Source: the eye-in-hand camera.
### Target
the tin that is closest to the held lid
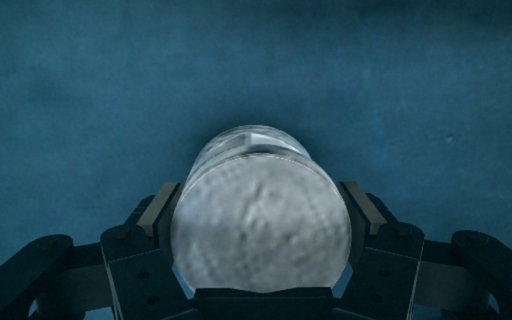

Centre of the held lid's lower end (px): (260, 227)
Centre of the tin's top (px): (254, 219)
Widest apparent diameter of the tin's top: 155 px
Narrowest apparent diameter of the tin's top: 138 px
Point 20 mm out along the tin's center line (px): (254, 246)
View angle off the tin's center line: 26 deg
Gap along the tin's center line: 5.8 mm
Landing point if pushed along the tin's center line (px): (260, 220)

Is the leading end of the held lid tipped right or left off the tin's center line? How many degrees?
0 deg

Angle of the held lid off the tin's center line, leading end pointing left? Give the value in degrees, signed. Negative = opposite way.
0

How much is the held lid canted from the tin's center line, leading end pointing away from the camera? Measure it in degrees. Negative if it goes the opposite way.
5

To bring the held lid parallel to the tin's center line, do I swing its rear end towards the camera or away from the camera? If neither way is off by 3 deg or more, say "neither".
Away
